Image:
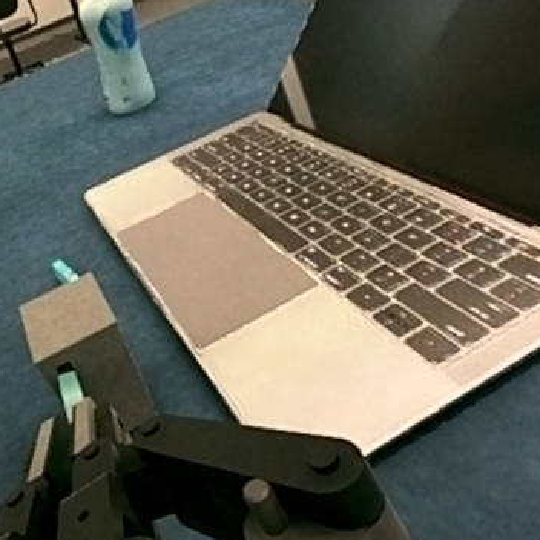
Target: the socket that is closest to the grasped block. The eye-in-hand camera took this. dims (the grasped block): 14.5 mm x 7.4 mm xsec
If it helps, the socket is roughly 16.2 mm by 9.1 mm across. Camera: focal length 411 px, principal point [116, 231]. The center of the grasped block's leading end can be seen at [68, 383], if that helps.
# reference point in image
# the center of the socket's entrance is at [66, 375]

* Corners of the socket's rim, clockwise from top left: [50, 370], [69, 360], [81, 380], [63, 390]
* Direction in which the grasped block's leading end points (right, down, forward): [-0.33, -0.48, 0.81]
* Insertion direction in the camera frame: [-0.36, -0.49, 0.79]
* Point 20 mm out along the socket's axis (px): [78, 413]
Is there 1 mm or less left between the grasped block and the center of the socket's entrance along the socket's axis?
Yes
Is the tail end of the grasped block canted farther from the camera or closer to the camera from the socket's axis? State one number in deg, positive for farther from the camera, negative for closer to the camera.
-1
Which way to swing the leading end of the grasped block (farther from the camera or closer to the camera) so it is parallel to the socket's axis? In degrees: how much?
Closer, 1°
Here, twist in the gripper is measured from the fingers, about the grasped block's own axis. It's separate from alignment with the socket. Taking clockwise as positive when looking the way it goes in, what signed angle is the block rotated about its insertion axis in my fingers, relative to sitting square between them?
21°
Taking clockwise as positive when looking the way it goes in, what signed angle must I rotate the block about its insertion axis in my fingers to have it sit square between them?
-21°
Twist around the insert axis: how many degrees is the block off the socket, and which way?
14°, clockwise
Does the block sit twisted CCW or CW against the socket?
It sits twisted 14° CW.
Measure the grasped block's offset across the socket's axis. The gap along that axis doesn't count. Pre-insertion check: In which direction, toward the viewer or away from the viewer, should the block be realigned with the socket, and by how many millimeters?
Toward the viewer, 4.4 mm
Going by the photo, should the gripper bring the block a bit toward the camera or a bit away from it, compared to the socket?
A bit toward the camera, 4.4 mm.
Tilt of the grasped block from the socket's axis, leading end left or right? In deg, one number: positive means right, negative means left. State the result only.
+1
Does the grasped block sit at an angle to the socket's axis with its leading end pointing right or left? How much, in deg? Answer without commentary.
Right, 1°
